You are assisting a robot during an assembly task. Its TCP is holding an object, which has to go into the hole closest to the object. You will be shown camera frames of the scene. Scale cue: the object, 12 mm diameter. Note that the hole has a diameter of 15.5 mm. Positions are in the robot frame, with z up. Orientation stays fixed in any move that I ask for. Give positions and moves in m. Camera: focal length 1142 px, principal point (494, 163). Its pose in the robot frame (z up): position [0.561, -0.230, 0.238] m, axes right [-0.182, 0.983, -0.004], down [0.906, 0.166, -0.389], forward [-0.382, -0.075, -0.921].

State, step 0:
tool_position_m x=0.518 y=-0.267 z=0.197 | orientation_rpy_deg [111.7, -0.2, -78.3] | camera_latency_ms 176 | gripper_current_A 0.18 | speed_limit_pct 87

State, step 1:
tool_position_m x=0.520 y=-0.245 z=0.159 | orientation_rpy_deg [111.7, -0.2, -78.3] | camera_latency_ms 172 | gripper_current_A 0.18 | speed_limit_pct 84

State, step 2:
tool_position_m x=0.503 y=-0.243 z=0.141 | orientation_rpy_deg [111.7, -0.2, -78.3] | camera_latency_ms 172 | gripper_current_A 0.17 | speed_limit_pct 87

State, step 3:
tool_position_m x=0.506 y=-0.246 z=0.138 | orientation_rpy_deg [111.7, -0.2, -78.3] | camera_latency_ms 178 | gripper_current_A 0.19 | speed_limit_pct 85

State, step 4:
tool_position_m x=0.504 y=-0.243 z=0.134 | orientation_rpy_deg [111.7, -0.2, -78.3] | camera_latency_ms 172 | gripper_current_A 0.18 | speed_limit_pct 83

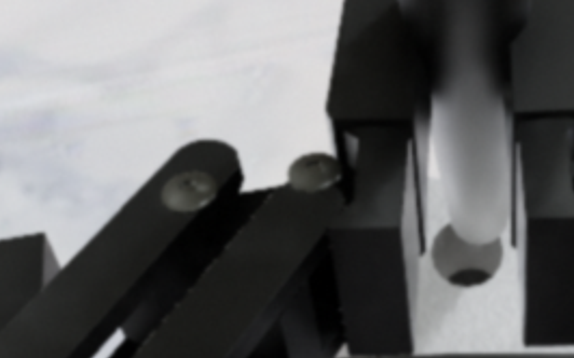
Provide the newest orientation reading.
[111.7, -0.2, -78.3]
